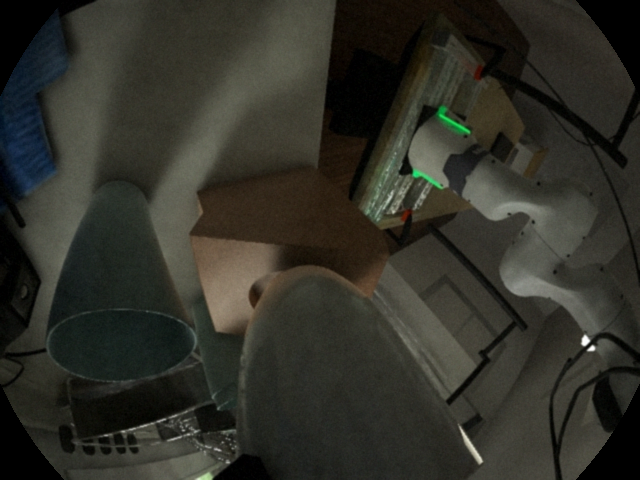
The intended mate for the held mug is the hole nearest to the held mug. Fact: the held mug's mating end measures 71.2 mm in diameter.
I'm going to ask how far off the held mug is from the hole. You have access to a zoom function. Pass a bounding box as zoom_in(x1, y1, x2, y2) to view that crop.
zoom_in(100, 100, 480, 480)
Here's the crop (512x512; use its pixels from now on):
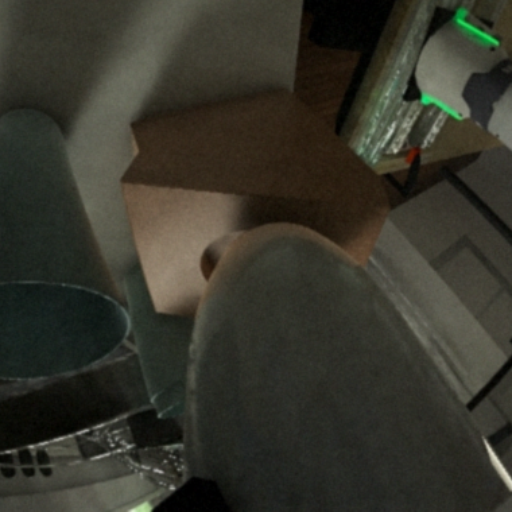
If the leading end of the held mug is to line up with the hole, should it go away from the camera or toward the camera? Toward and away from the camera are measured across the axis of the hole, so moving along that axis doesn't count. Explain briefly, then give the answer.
Leading end at (276, 268), hole at (257, 271)
Gap along the axis ≈ 11.4 mm
Pushed straight in, it lands at (276, 253)
Its miss has a component of 18.9 px toward the camera
Scale that way ≈ 1.07 px/mm
Offset = 18.9 / 1.07 = 17.7 mm
=> away
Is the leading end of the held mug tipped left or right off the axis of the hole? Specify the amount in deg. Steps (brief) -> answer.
Leading end at (276, 268)
50 mm back along its center line: (293, 337)
If it were straight, that would be at (275, 350)
The difference has a component of 16.8 px right
At about 2.22 px/mm, that's 16.8 / 2.22 = 7.6 mm
Its rear end leans asin(7.6 / 50) = 9° that way, so its leading end points left
=> left, 9 deg
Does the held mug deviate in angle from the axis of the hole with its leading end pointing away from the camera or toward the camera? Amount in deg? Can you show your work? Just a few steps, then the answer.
If it were straight, the held mug would be seen about 51° from end-on
It's seen about 40° from end-on
Its rear end leans 51 - 40 = 11° toward the camera, so its leading end points away from the camera
=> away, 11 deg
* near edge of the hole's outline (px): (258, 230)
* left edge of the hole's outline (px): (200, 268)
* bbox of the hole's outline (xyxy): [200, 230, 315, 303]
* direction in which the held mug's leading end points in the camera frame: [-0.20, -0.42, 0.89]
